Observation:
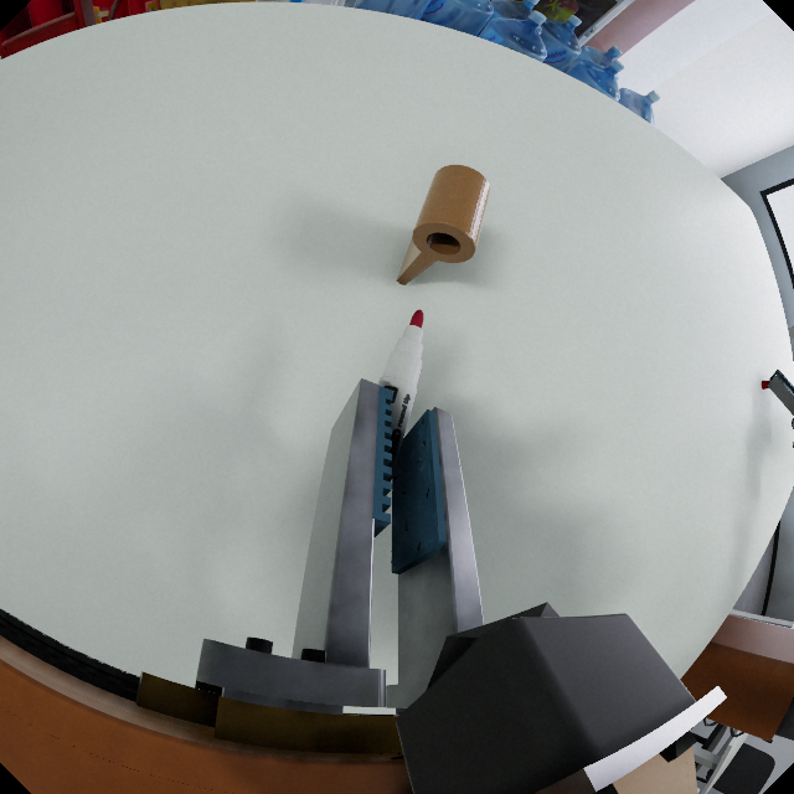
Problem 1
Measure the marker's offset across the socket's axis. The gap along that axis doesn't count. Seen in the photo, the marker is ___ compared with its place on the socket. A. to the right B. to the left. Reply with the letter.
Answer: B
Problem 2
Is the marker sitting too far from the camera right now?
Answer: Yes
